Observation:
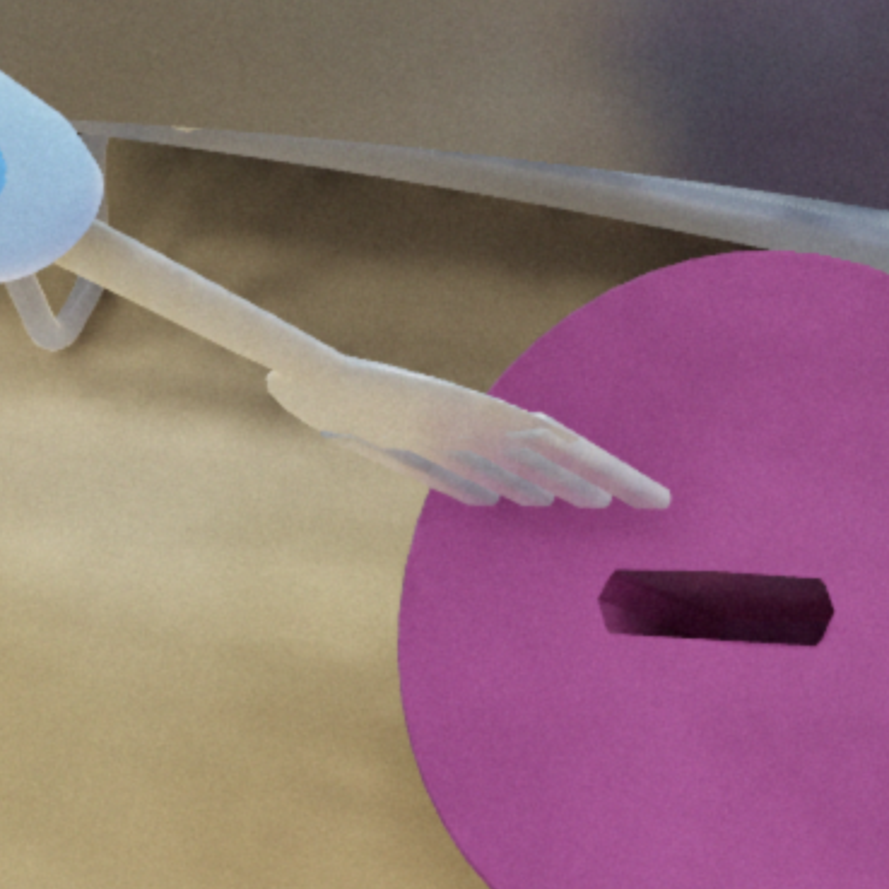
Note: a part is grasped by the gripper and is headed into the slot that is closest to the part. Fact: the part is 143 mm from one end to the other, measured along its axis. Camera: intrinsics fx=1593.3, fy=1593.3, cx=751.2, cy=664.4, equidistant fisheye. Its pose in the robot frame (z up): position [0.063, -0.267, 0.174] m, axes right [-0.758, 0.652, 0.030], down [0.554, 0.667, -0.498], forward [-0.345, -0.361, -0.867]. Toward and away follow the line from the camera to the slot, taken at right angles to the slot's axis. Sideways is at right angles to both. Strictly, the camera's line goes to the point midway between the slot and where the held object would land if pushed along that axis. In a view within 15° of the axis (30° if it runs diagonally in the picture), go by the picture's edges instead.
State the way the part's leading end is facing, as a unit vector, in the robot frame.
[-0.51, -0.01, -0.86]

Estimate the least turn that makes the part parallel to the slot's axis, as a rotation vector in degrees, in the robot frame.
[1, 1, 0]

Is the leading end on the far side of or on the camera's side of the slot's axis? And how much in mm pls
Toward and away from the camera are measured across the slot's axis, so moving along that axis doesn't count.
Far side, 1.5 mm

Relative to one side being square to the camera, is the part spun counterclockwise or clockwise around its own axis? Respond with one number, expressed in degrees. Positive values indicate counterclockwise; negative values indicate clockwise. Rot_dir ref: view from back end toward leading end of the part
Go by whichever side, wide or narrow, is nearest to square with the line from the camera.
23

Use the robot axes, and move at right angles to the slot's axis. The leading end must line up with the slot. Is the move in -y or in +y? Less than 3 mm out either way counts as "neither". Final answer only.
neither

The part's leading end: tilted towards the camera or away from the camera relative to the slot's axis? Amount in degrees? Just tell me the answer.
Away, 1°

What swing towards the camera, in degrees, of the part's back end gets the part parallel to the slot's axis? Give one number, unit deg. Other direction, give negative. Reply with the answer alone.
-1

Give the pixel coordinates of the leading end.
(567, 498)

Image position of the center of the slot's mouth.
(712, 605)

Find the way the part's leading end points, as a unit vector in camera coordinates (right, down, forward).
[0.35, 0.14, 0.93]

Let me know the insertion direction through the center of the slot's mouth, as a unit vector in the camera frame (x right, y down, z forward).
[0.37, 0.14, 0.92]

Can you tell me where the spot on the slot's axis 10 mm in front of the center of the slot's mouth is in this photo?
(666, 584)

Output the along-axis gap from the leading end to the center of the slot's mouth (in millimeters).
28.0 mm

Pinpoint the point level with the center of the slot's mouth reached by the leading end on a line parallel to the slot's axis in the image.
(712, 570)

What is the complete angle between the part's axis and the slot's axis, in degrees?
1°
